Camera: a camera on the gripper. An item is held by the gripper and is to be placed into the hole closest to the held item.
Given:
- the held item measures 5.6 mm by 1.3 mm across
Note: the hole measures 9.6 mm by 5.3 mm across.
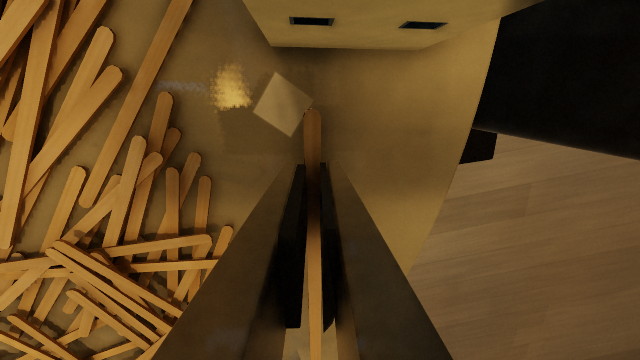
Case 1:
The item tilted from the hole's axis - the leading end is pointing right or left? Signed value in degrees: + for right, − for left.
-0.6
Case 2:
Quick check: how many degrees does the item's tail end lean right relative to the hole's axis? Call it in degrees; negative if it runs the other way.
0.6
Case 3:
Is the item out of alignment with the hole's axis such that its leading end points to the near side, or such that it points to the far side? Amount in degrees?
near side, 0.5°
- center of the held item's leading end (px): (311,108)
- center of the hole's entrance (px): (311,21)
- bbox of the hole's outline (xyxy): [293, 17, 330, 25]
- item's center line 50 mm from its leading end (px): (313,241)
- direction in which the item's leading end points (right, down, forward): [0.00, -0.93, -0.38]
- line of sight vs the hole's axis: 74.8°
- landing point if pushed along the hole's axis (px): (311,21)
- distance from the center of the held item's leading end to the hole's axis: 0.4 mm
